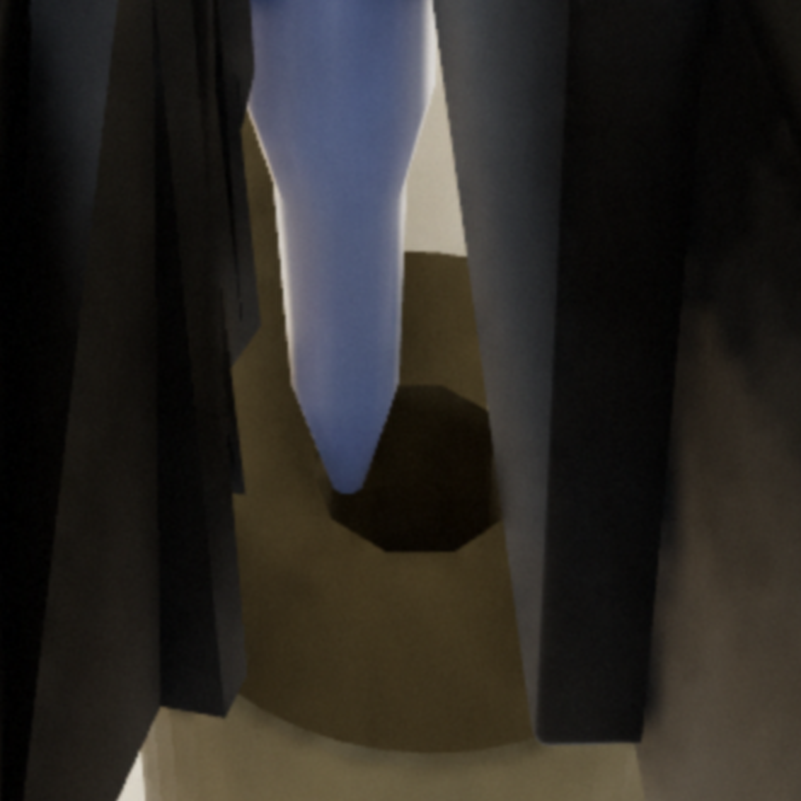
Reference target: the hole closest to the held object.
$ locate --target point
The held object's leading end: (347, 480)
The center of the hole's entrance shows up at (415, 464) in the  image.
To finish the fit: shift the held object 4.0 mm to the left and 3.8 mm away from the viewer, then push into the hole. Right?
No. That move goes the wrong way. Tilt the held object's rear end 4° toward the viewer, pivoting on its leading end. Move the held object 4.0 mm to the right and 3.8 mm away from the viewer. Then guide it straight in.

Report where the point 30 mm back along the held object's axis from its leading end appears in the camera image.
(336, 41)

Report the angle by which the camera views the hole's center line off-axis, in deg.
39°

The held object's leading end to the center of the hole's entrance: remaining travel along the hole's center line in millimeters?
3.2 mm

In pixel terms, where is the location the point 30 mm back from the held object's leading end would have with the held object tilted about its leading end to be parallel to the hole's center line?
(346, 66)

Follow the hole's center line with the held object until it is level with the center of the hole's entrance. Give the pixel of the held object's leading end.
(347, 517)
